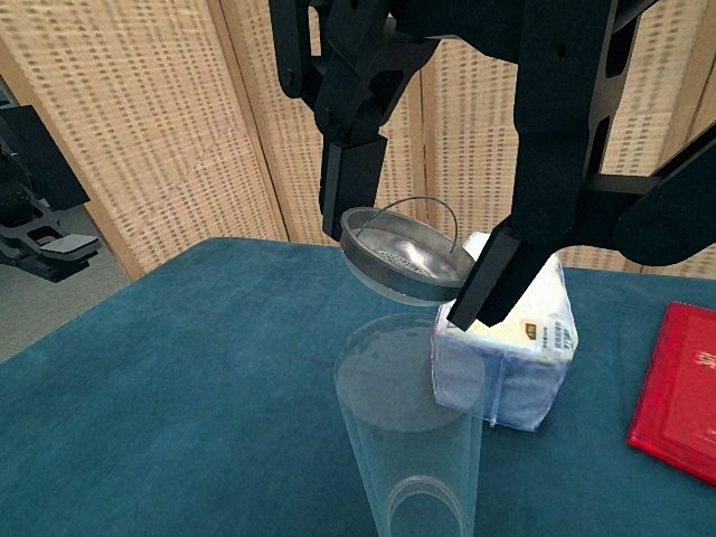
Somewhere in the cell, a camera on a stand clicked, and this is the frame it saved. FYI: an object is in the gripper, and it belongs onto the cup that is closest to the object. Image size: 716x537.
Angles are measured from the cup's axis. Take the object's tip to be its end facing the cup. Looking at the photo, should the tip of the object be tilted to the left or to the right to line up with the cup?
To the right.
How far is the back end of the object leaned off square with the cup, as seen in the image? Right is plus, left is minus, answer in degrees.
28°
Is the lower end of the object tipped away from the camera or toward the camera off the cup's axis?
toward
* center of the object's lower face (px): (395, 275)
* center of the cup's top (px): (405, 360)
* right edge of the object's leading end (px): (443, 290)
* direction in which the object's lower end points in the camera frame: [-0.33, 0.82, 0.47]
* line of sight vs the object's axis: 64 deg
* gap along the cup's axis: 47 mm
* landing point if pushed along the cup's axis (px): (404, 360)
